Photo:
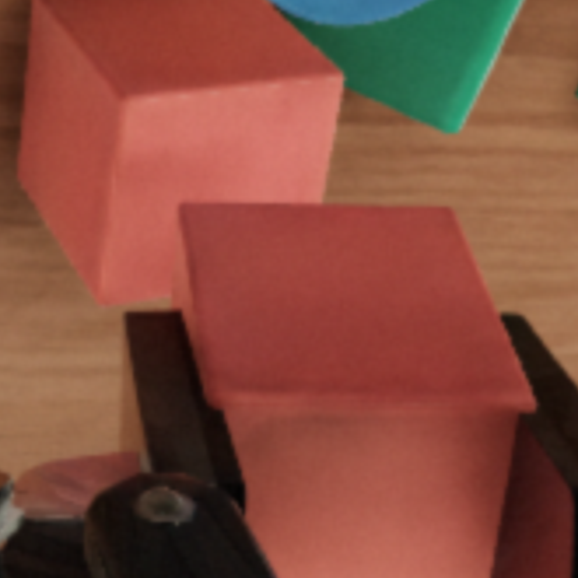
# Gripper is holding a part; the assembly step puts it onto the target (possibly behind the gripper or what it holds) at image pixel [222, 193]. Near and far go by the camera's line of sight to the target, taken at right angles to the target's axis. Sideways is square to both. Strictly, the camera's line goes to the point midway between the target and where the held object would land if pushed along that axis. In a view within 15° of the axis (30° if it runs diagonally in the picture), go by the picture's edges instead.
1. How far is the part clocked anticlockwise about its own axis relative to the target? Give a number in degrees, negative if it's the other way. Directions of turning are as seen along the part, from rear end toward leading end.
3
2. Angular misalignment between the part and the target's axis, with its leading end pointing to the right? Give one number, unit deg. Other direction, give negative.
16
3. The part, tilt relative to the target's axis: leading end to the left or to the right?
right
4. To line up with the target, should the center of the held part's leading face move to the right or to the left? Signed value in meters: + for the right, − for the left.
0.0016
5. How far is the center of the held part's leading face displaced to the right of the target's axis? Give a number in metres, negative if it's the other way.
-0.0016
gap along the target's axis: 0.0232 m
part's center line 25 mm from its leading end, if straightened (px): [431, 476]
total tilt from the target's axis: 19°
